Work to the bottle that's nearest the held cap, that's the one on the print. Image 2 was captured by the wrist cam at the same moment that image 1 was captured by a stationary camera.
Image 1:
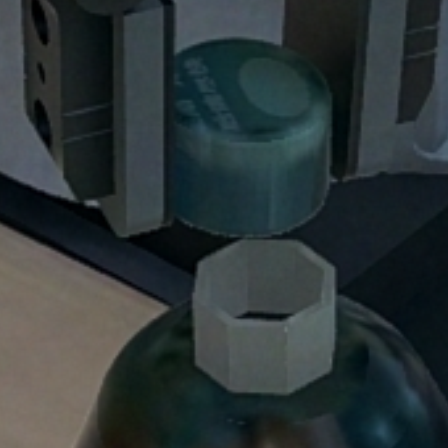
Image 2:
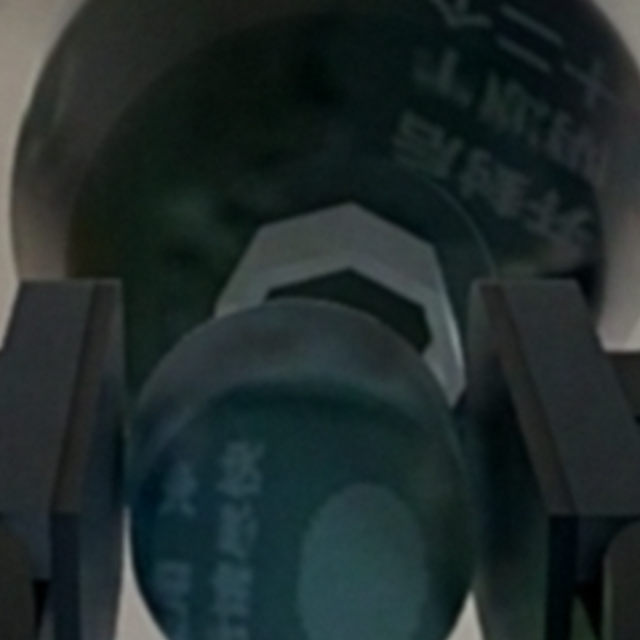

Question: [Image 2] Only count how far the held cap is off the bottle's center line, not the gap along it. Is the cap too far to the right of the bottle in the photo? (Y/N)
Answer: N
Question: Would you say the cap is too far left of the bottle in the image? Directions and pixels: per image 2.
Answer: Yes
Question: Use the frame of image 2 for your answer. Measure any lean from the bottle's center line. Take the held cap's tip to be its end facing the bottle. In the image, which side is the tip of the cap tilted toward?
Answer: Left
